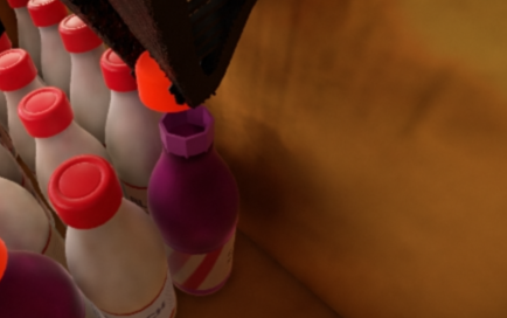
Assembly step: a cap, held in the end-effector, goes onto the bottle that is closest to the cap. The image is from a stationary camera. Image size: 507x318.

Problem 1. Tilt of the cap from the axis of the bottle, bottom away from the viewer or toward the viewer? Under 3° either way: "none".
none
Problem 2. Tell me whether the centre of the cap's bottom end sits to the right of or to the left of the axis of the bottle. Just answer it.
Left
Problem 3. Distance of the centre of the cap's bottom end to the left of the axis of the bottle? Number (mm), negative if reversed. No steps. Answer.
4
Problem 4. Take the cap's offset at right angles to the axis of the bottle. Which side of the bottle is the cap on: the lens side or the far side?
the far side
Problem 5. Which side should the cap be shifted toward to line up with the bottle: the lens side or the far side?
the lens side
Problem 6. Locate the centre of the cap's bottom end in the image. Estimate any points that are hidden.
(173, 89)
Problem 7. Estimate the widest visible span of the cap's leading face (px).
70
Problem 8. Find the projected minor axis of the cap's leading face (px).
42
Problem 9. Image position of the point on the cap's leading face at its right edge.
(208, 85)
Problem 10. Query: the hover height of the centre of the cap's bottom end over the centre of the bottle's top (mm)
13
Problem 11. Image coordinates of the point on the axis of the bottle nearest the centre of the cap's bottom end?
(184, 97)
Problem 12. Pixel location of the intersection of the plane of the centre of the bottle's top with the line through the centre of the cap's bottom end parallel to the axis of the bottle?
(175, 112)
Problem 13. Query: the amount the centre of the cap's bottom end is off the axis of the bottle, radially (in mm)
8
